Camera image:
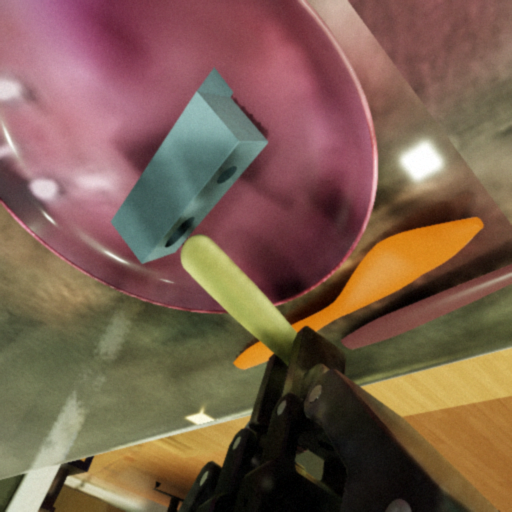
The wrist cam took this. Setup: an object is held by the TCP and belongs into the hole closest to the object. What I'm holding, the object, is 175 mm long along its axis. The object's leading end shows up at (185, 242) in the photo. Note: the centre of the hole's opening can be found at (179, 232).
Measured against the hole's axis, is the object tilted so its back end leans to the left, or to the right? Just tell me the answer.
right

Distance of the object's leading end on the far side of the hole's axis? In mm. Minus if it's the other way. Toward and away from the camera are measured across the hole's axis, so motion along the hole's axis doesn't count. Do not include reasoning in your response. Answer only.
2

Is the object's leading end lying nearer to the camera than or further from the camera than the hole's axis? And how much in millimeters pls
further, 2 mm
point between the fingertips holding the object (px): (306, 353)
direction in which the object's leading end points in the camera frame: [-0.70, -0.69, 0.16]
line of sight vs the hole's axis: 72°
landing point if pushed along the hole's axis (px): (179, 234)
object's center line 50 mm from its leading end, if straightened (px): (256, 333)
